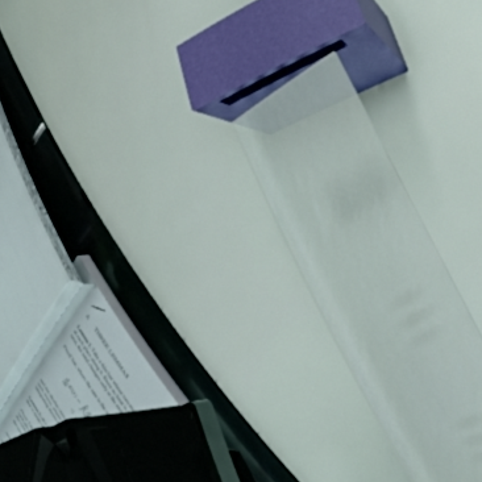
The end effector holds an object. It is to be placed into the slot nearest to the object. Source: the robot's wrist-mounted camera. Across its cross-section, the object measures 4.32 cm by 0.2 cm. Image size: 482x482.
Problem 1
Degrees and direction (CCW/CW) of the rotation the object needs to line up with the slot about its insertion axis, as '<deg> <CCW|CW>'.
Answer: 4 CW
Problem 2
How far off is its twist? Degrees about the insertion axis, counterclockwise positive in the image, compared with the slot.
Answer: +4
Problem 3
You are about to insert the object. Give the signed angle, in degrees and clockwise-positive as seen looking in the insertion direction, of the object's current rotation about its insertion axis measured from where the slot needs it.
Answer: -4°
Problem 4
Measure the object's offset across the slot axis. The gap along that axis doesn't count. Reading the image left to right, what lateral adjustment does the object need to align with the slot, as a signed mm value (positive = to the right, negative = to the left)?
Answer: +2 mm
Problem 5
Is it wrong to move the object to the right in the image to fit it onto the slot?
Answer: No
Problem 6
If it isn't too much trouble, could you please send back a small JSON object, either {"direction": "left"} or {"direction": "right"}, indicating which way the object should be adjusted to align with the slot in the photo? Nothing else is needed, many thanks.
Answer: {"direction": "right"}
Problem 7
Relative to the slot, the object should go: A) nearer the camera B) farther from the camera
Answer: B
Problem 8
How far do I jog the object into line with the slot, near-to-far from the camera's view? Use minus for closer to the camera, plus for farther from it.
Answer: +6 mm
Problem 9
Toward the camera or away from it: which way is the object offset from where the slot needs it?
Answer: Toward
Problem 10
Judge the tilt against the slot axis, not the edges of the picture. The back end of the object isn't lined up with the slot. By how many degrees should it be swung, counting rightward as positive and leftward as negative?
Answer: -7°
